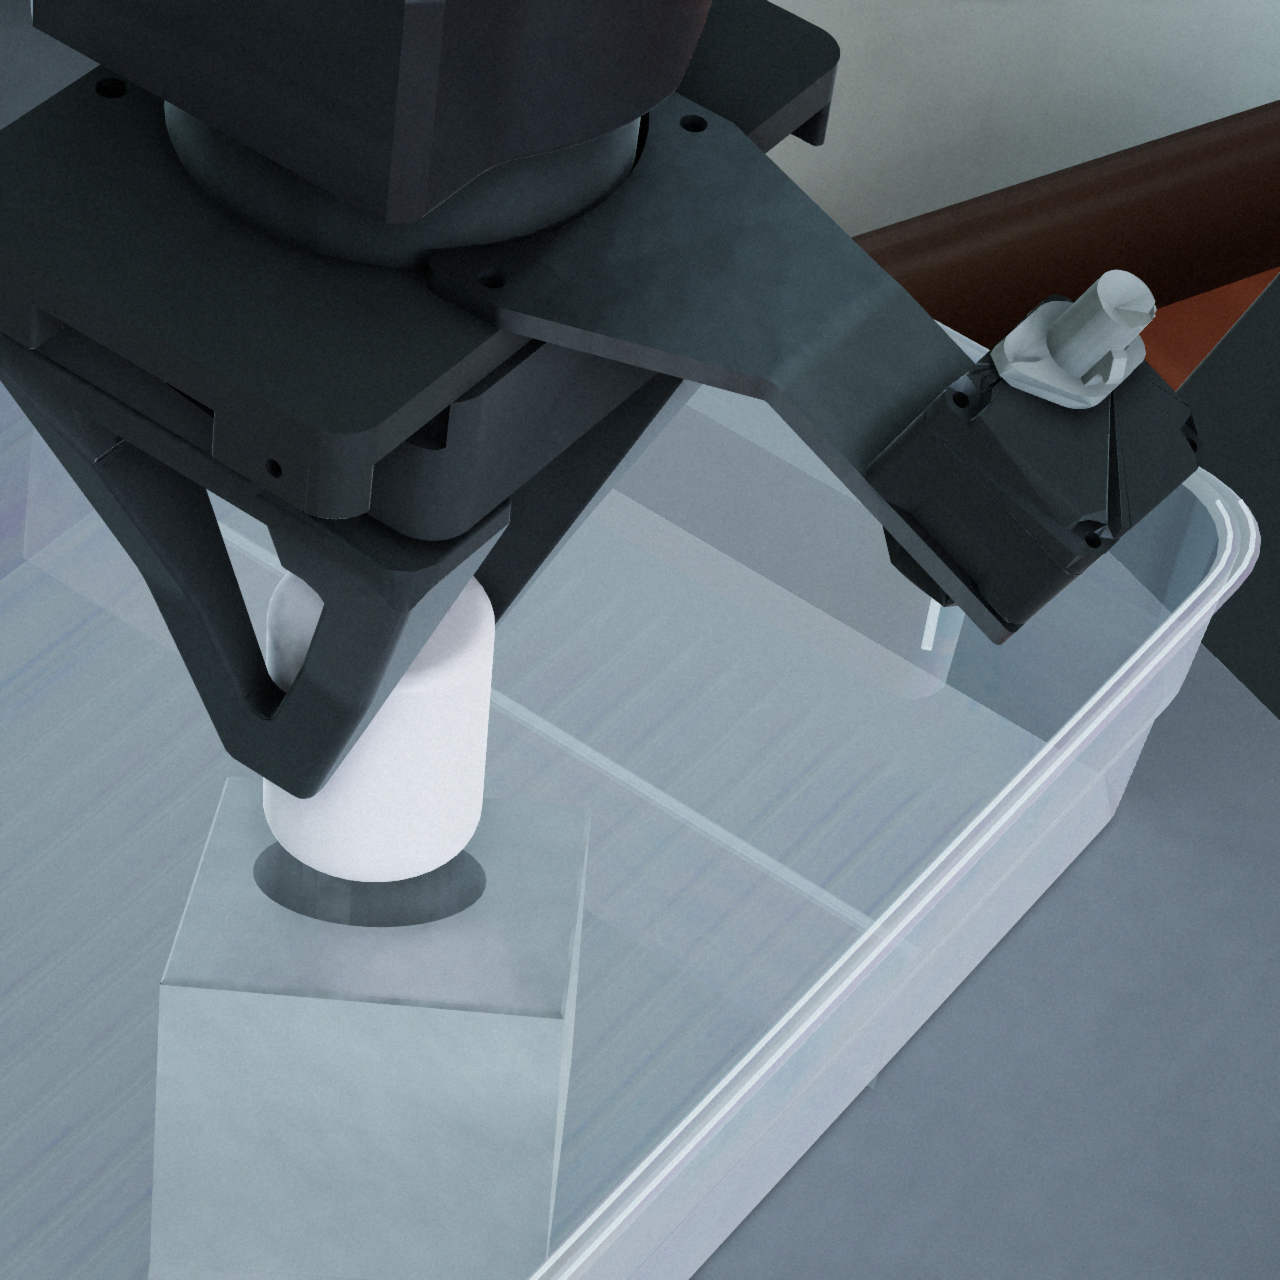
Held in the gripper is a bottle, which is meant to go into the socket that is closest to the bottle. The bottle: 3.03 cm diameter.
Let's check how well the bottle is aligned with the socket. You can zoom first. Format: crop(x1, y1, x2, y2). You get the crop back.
crop(170, 550, 630, 1010)
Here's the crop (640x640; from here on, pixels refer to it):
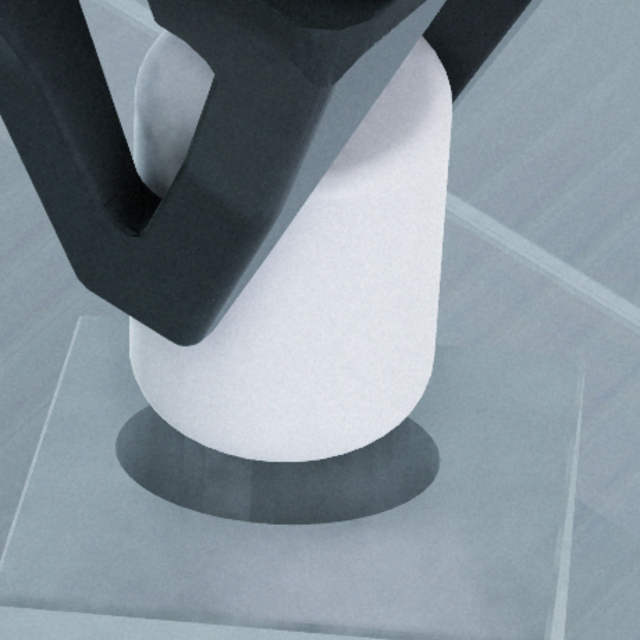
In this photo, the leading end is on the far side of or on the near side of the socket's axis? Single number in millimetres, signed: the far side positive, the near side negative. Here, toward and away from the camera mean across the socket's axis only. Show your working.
Leading end at (281, 361), socket at (278, 452)
Gap along the axis ≈ 10.0 mm
Pushed straight in, it lands at (276, 451)
Its miss has a component of 0.7 px to the far side
Scale that way ≈ 4.32 px/mm
Offset = 0.7 / 4.32 = 0.2 mm
Answer: 0.2
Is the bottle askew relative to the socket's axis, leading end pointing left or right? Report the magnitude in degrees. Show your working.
Leading end at (281, 361)
10 mm back along its center line: (284, 289)
If it were straight, that would be at (286, 269)
The difference has a component of 0.6 px left
At about 10.12 px/mm, that's 0.6 / 10.12 = 0.1 mm
Its rear end leans asin(0.1 / 10) = 1° that way, so its leading end points right
Answer: 1 degree right
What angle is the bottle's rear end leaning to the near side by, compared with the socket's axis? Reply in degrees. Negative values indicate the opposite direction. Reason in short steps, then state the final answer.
If it were straight, the bottle would be seen about 65° from end-on
It's seen about 45° from end-on
Its rear end leans 65 - 45 = 20° to the near side, so its leading end points to the far side
Answer: 20
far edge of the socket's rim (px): (282, 383)
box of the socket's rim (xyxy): [115, 383, 439, 524]
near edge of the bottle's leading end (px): (275, 470)
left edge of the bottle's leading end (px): (130, 353)
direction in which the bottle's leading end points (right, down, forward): [-0.08, 0.73, 0.68]
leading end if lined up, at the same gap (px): (283, 362)
